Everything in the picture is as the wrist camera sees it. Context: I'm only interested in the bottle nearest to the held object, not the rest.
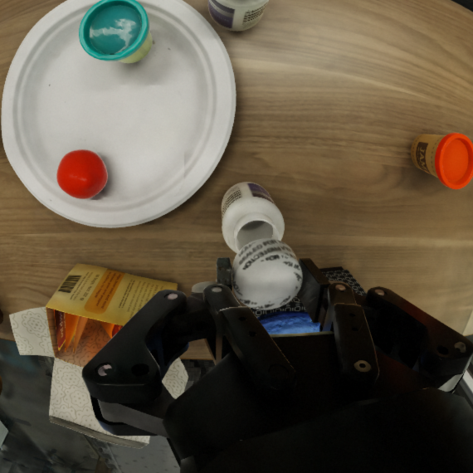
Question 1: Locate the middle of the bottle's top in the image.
[257, 240]
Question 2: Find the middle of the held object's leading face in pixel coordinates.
[264, 265]
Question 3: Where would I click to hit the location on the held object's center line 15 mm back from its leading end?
[268, 281]
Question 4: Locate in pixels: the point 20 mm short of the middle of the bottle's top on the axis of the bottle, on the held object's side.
[261, 253]
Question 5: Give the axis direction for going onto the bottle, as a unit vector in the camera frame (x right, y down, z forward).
[0.02, -0.43, 0.90]
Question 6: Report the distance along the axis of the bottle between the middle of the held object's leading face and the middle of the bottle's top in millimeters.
30 mm
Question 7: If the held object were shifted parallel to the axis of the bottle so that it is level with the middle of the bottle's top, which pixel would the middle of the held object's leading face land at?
[258, 244]
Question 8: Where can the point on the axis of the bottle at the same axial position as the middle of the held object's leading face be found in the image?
[263, 261]
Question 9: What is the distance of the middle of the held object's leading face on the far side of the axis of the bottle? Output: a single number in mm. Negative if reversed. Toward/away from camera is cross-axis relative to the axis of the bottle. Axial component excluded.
3
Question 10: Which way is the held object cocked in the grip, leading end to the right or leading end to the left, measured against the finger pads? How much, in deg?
left, 0.1 degrees
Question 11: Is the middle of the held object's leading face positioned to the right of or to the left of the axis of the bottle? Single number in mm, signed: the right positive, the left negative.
0
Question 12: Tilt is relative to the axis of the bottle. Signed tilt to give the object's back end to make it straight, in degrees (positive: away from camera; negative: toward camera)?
-7.4°
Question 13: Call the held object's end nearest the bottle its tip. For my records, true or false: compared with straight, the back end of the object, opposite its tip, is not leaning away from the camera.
False
